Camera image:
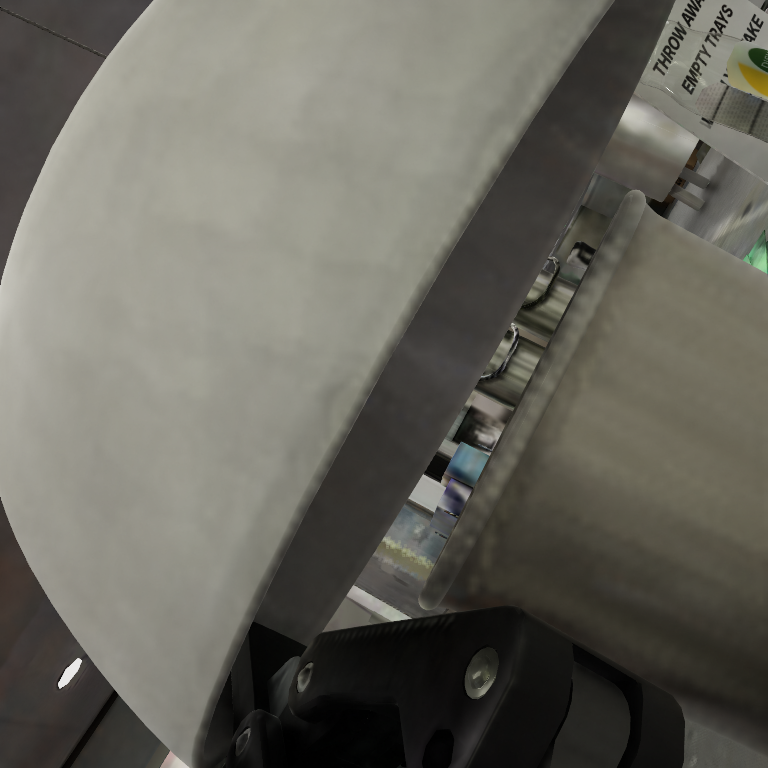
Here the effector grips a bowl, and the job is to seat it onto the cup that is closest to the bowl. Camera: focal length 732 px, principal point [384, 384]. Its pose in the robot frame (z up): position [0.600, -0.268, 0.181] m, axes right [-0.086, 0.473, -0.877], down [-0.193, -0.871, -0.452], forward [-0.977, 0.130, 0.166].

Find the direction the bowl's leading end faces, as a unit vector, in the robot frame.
[-0.02, -0.05, -1.00]
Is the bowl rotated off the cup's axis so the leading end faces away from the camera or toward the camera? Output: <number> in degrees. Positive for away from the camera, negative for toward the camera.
0
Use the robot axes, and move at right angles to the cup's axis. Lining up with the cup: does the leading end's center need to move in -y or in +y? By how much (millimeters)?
+y, 0.5 mm
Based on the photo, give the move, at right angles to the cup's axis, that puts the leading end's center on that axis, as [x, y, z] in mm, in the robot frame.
[-0.7, 0.5, 0.0]
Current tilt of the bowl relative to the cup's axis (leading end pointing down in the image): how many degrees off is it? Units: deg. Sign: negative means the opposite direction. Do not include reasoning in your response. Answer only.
3
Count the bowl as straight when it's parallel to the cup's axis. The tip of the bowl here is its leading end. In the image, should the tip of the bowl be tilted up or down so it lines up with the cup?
up
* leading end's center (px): [461, 372]
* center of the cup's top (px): [520, 399]
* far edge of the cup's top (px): [519, 399]
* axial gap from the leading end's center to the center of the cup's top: 13.2 mm
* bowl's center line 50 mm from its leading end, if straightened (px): [255, 268]
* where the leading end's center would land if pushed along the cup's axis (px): [519, 401]
